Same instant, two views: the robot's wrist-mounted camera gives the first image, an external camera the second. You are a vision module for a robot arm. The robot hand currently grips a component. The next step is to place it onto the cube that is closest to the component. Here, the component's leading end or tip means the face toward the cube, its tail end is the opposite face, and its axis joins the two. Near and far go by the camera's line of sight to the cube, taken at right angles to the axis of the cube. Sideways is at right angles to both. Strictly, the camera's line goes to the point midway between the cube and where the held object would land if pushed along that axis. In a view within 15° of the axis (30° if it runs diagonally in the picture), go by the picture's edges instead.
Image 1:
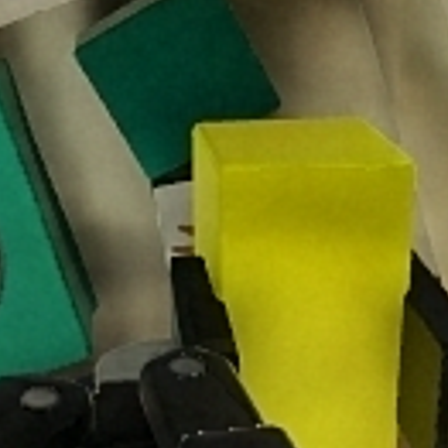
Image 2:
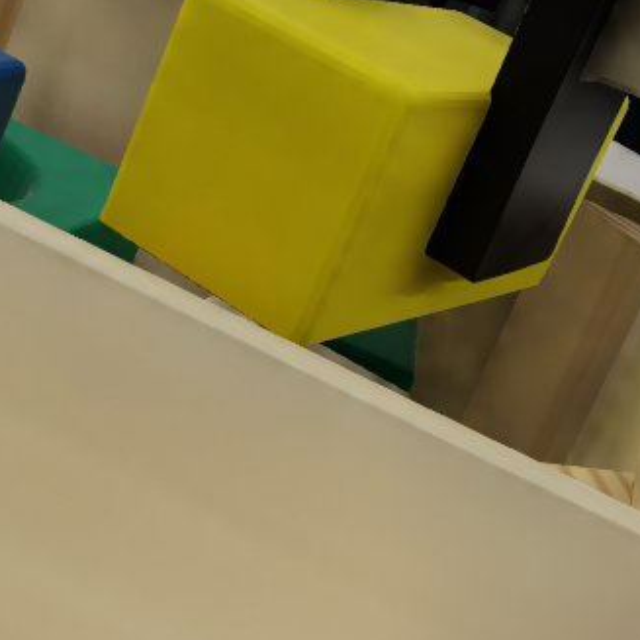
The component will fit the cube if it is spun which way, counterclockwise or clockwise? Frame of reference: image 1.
counterclockwise
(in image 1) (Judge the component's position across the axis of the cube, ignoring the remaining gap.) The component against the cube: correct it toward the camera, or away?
toward the camera
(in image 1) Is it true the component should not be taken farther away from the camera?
Yes
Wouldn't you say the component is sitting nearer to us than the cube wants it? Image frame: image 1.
No
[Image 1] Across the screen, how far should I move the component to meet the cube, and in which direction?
2.5 mm to the left
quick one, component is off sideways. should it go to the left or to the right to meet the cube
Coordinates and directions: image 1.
to the left
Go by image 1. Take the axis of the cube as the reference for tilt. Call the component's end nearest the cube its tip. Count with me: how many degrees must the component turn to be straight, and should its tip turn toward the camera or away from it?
2 degrees, away from the camera.
